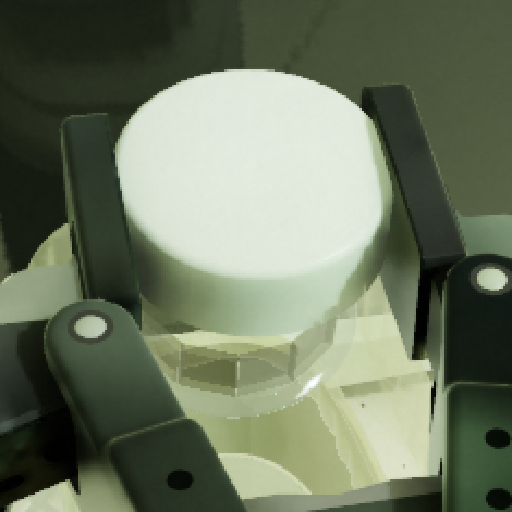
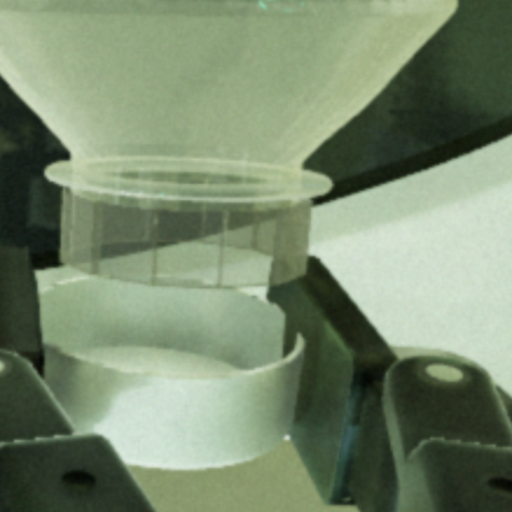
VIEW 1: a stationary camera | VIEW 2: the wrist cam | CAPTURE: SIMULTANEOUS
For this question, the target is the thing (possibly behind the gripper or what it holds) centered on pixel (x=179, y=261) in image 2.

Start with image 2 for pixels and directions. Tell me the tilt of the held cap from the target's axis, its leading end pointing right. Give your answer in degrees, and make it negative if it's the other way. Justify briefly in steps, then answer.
Leading end at x=161, y=319
10 mm back along its center line: x=155, y=381
If it were straight, that would be at x=157, y=384
The difference has a component of 2.5 px left
At about 6.9 px/mm, that's 2.5 / 6.9 = 0.4 mm
Its back end leans asin(0.4 / 10) = 2° that way, so its leading end points right
Answer: 2
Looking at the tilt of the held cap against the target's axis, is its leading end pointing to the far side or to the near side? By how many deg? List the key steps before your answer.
Leading end at x=161, y=319
10 mm back along its center line: x=155, y=381
If it were straight, that would be at x=157, y=384
The difference has a component of 2.4 px to the far side
At about 2.07 px/mm, that's 2.4 / 2.07 = 1.2 mm
Its back end leans asin(1.2 / 10) = 7° that way, so its leading end points to the near side
Answer: 7° to the near side
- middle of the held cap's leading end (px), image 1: x=250, y=229
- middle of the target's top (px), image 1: x=233, y=263
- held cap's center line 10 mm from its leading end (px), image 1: x=252, y=183
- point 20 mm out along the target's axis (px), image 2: x=171, y=394
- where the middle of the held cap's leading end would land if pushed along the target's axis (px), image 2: x=165, y=261
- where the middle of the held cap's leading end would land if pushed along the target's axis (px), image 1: x=247, y=261
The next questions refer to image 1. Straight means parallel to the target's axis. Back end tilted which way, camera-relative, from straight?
Away from the camera.
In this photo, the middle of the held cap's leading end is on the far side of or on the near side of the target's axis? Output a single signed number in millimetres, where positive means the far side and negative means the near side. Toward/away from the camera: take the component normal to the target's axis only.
0.5
